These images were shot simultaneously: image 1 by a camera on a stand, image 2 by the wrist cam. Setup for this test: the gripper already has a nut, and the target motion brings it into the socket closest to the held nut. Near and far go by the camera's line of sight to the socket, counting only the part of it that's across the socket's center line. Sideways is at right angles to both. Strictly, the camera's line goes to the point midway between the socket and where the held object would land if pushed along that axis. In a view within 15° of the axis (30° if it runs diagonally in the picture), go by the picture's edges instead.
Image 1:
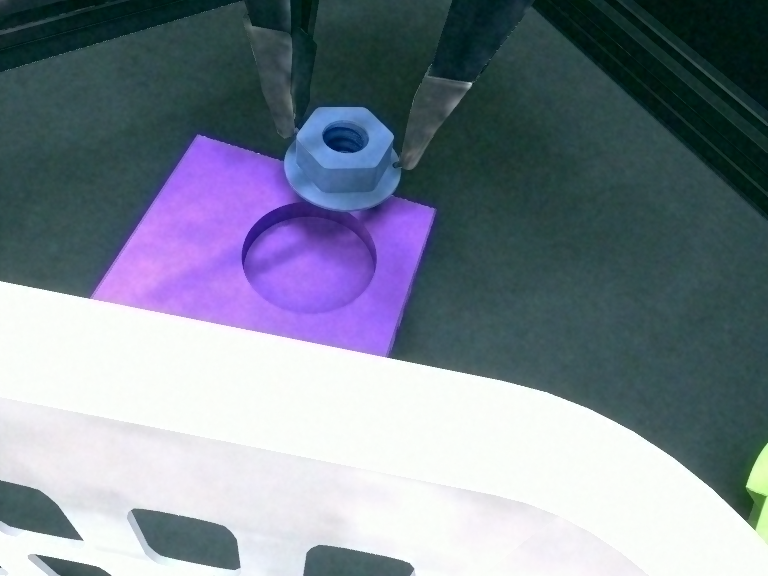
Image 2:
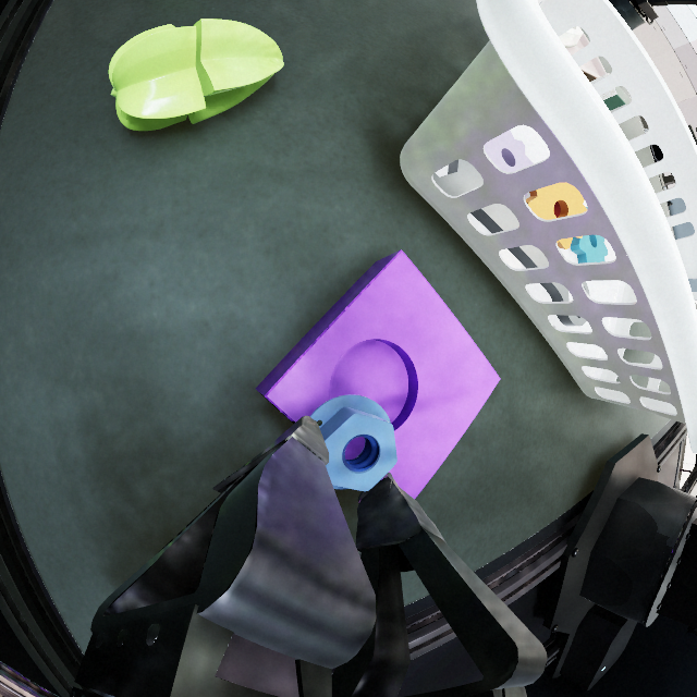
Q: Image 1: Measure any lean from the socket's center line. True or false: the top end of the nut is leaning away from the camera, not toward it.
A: True

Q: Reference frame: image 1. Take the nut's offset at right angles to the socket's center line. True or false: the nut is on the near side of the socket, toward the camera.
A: False

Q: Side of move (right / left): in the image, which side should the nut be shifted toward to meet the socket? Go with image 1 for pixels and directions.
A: Left

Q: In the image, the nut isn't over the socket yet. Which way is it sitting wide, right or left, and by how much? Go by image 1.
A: Right, 8.0 mm

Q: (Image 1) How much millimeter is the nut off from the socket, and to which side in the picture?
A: 8.0 mm to the right
